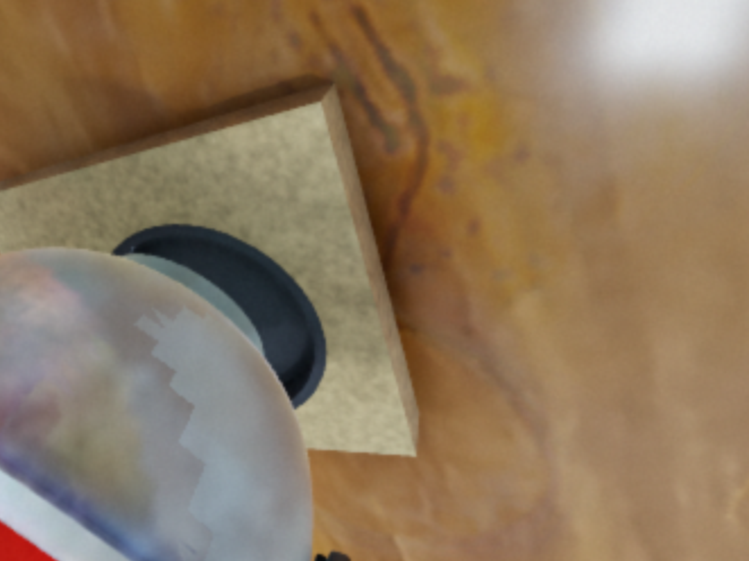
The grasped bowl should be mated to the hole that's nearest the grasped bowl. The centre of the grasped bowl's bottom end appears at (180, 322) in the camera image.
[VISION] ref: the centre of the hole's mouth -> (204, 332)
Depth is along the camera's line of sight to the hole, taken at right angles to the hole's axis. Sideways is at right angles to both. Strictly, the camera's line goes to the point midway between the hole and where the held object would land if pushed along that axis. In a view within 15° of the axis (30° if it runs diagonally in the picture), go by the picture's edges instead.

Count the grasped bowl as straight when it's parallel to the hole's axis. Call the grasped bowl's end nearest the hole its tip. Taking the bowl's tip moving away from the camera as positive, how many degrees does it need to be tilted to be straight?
14°
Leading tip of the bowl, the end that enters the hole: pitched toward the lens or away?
Toward the lens
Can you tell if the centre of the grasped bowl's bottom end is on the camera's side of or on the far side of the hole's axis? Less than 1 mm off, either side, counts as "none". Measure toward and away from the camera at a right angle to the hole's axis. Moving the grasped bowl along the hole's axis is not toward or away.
Camera's side
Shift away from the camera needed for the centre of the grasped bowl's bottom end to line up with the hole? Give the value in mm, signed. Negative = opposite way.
26.6
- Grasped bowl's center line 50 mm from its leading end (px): (76, 477)
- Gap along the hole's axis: 26.9 mm
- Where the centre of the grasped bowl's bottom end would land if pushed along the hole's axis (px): (213, 273)
